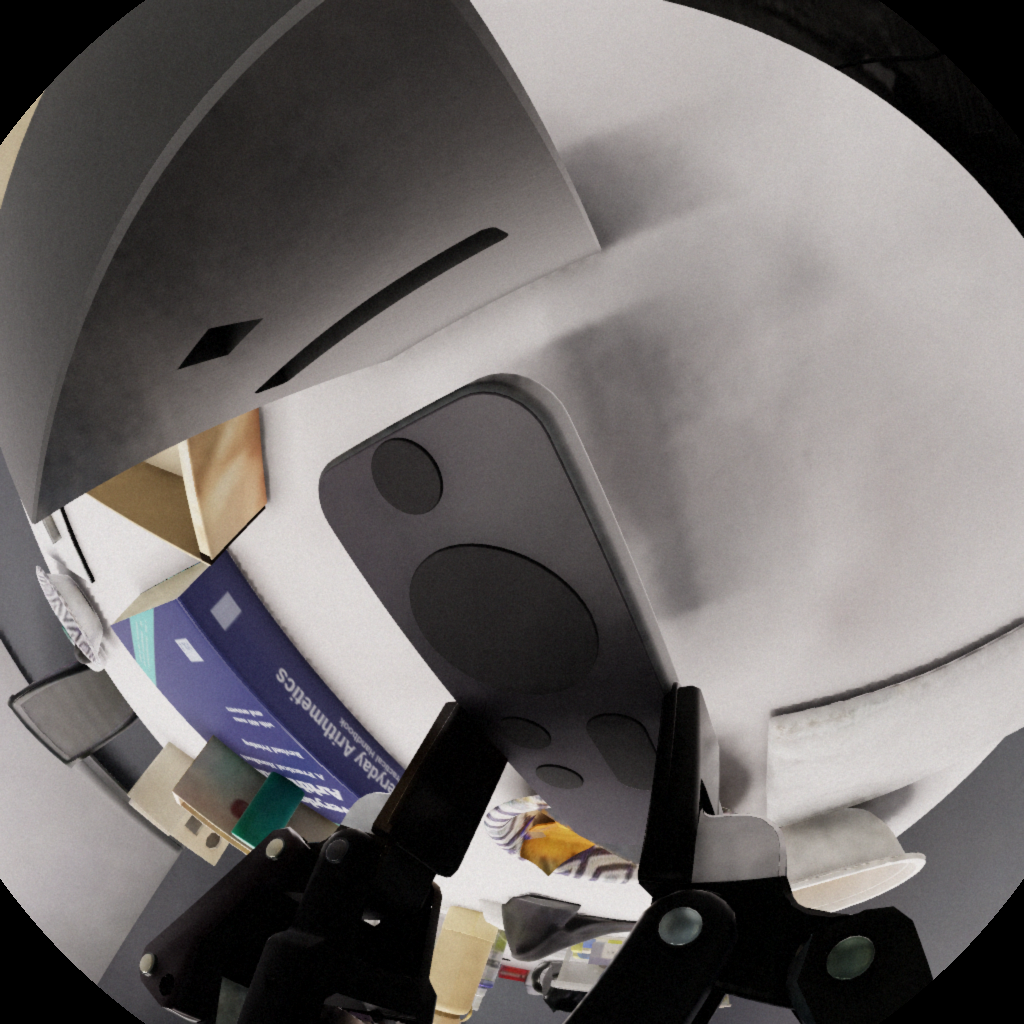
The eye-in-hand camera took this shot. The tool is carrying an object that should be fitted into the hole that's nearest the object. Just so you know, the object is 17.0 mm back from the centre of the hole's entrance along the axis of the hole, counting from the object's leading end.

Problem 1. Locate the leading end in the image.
[395, 422]
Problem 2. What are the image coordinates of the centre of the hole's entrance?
[360, 316]
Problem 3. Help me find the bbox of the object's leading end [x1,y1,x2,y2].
[310, 361, 509, 473]
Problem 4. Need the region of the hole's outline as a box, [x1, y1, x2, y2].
[259, 228, 507, 392]
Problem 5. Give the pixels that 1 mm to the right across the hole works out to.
6.7
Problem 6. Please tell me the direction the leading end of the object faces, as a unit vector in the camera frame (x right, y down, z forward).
[-0.45, -0.84, -0.31]
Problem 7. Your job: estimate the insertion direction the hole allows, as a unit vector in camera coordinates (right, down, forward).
[-0.43, -0.84, -0.32]
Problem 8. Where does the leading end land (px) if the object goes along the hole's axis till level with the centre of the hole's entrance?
[344, 324]
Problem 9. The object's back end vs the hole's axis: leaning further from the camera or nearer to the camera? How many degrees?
1° nearer
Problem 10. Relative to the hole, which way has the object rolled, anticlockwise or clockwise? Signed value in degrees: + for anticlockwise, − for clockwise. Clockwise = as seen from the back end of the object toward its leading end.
6
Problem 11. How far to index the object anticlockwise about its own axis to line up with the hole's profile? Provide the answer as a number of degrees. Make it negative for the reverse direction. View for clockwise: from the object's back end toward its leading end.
-6
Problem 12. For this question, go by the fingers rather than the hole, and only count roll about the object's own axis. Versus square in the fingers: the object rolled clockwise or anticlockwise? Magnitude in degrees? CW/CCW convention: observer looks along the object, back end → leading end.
2° anticlockwise
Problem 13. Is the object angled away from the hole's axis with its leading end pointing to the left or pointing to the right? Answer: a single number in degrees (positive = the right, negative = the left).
-1
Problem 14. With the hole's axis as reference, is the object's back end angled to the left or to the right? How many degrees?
1° right
